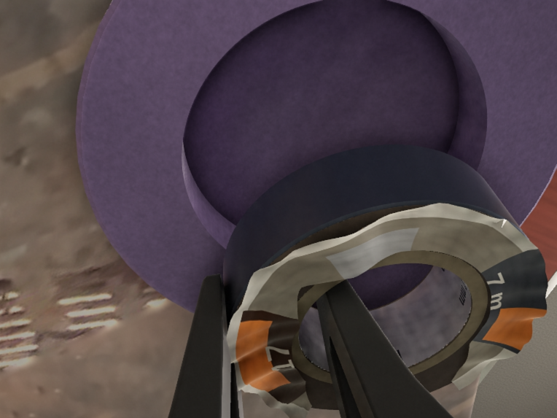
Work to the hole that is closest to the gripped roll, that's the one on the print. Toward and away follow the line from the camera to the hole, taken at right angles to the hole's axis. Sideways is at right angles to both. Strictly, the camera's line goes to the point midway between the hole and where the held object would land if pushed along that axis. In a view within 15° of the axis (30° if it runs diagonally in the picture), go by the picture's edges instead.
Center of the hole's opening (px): (338, 160)
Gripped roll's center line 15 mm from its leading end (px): (381, 315)
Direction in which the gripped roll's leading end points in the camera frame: [-0.13, -0.63, 0.77]
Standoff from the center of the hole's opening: 5.9 mm
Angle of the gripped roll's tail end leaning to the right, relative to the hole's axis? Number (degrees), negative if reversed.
-3
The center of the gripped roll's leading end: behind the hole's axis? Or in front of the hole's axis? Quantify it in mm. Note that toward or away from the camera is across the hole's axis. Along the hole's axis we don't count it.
22.7 mm behind
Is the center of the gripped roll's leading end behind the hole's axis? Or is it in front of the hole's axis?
Behind
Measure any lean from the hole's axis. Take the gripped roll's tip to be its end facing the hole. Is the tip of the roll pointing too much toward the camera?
Yes
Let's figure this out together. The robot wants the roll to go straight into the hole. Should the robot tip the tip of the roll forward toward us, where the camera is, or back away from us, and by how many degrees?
Back away from us, 5 degrees.
